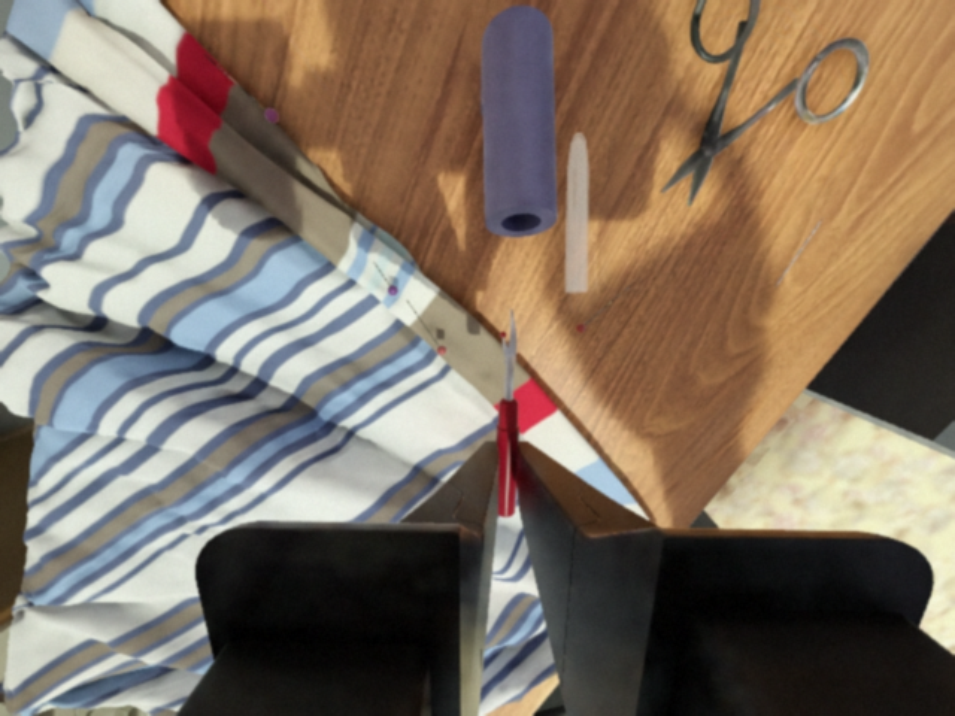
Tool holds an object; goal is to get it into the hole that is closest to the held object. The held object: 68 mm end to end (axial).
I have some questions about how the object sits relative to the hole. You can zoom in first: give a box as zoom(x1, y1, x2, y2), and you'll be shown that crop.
zoom(310, 170, 590, 450)
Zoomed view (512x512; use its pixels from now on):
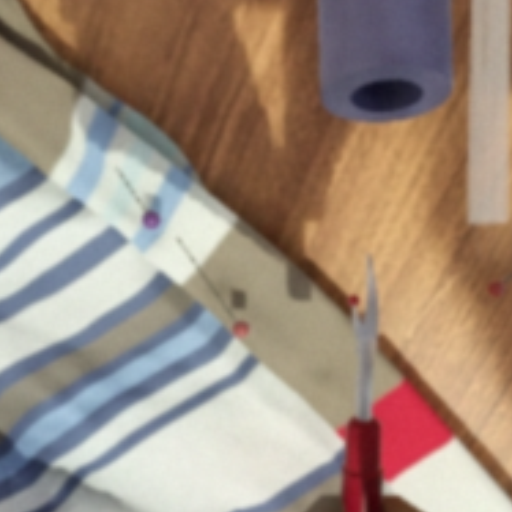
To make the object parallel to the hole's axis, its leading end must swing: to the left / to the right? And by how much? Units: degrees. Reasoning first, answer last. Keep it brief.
Leading end at (370, 253)
30 mm back along its center line: (364, 431)
If it were straight, that would be at (374, 443)
The difference has a component of 10.4 px to the left
At about 6.19 px/mm, that's 10.4 / 6.19 = 1.7 mm
Its tail end leans asin(1.7 / 30) = 3° that way, so its leading end points to the right
Answer: 3 degrees left
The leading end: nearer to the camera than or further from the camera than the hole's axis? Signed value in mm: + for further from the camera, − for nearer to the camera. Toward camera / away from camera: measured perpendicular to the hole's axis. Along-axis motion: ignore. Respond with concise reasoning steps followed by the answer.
Leading end at (370, 253), hole at (385, 96)
Gap along the axis ≈ 25.5 mm
Pushed straight in, it lands at (366, 93)
Its miss has a component of 4.9 px nearer to the camera
Scale that way ≈ 2.76 px/mm
Offset = 4.9 / 2.76 = 1.8 mm
Answer: -1.8
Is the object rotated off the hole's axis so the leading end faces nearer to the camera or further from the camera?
nearer
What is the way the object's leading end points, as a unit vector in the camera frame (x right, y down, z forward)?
[0.01, -0.97, -0.23]
